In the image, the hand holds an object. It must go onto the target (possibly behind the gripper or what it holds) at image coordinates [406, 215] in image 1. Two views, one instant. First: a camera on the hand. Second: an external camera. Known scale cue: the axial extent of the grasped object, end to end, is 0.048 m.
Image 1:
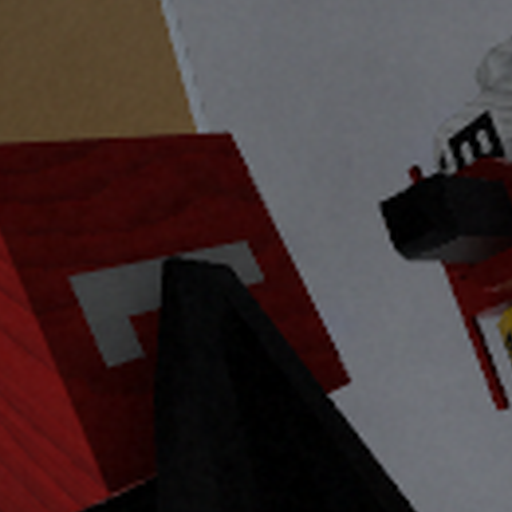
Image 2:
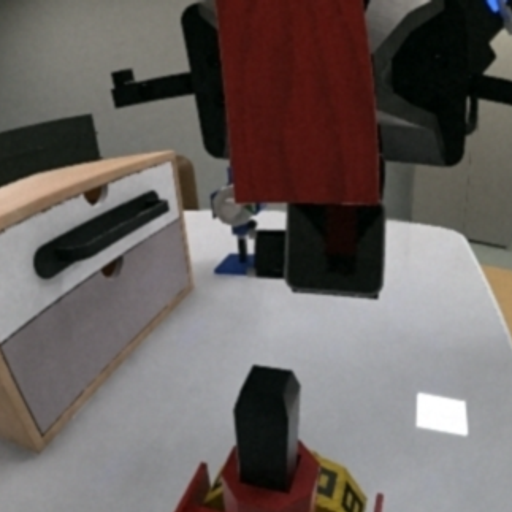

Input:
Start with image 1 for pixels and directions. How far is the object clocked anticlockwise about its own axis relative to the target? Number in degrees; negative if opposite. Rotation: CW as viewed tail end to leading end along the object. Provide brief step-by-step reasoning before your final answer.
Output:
Across its leading end, its midline runs from [188, 162] to [303, 406]
Matched to the target, that would run from [201, 154] to [288, 412]
So it's rolled about 8° anticlockwise
Answer: 8
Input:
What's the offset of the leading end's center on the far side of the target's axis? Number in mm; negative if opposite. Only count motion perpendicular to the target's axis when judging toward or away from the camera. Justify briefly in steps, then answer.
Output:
Image 1: leading end at [244, 280], target at [406, 215]
Image 2: leading end at [317, 196], target at [266, 378]
Let g be the gap along the axis, d the offset away from image 1's camera, and s the offset downward in image 1
s ≈ 10.9 mm
In image 1 it looks 22.8 mm out along the axis: 0.54 g + 0.84 d - 0.05 s = 22.8
In image 2 it looks 31.4 mm out along the axis: 0.79 g - 0.4 d + 0.47 s = 31.4
Solving: g = 35.7 mm, d = 4.8 mm
Answer: 4.8
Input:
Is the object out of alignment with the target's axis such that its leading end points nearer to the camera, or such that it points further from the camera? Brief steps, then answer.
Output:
If it were straight, the object would be seen about 42° from end-on
It's seen about 37° from end-on
Its tail end leans 42 - 37 = 5° nearer to the camera, so its leading end points further from the camera
Answer: Further
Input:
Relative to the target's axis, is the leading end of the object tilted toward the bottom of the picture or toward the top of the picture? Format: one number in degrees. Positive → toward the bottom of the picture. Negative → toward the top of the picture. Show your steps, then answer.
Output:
Leading end at [244, 280]
30 mm back along its center line: [100, 317]
If it were straight, that would be at [83, 283]
The difference has a component of 32.9 px toward the bottom of the picture
At about 8.1 px/mm, that's 32.9 / 8.1 = 4.1 mm
Its tail end leans asin(4.1 / 30) = 8° that way, so its leading end points toward the top of the picture
Answer: -8
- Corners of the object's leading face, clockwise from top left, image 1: [148, 192], [230, 130], [353, 381], [257, 428]
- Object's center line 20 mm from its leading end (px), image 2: [310, 87]
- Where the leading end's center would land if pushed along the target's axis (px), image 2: [314, 362]
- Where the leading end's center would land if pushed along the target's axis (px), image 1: [382, 278]
